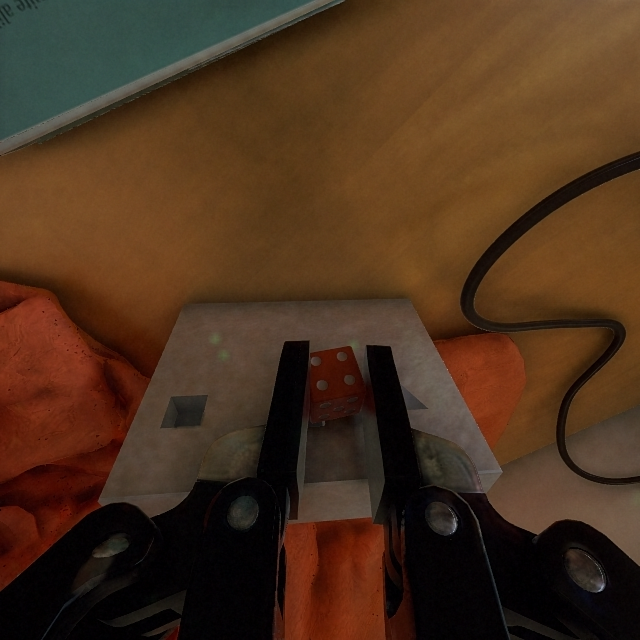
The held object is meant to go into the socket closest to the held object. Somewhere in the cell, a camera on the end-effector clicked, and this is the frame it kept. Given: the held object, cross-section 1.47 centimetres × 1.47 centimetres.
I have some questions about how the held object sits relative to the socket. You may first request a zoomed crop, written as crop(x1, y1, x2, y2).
crop(240, 310, 430, 500)
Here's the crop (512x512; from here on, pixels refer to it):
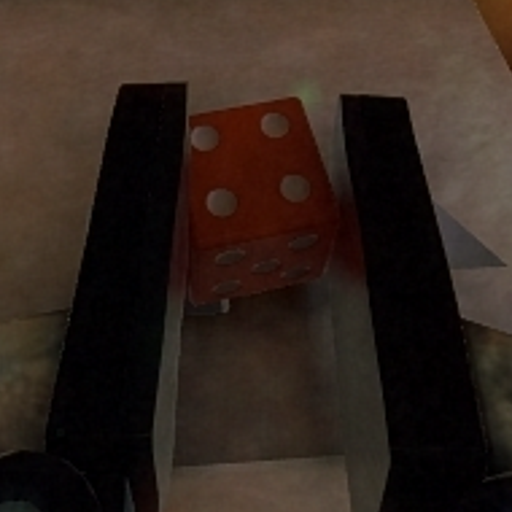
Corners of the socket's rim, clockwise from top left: (86, 205), (217, 199), (230, 313), (81, 321)
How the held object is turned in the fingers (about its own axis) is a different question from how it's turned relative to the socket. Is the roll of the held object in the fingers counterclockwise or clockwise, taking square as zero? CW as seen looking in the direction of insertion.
Counterclockwise
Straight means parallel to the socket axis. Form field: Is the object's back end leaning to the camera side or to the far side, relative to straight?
The back end leans 13° to the camera side.
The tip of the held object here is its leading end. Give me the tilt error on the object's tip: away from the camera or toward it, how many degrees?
Away from the camera, 13°
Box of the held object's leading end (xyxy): [164, 162, 325, 309]
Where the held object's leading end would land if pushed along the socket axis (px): (239, 267)
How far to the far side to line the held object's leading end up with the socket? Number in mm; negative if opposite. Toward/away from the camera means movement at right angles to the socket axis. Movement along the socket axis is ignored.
1.4
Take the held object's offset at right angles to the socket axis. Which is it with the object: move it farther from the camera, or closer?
Move it farther from the camera, 1.4 mm.
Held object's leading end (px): (242, 231)
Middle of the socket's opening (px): (154, 256)
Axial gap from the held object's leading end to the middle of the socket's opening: 6.5 mm
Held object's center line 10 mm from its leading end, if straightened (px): (246, 170)
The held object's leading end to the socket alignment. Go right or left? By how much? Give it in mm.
Left, 10.0 mm
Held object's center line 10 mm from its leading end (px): (247, 188)
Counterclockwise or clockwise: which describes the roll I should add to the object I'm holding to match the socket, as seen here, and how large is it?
Clockwise, 9°.
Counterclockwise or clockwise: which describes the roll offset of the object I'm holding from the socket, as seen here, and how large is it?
Counterclockwise, 9°.
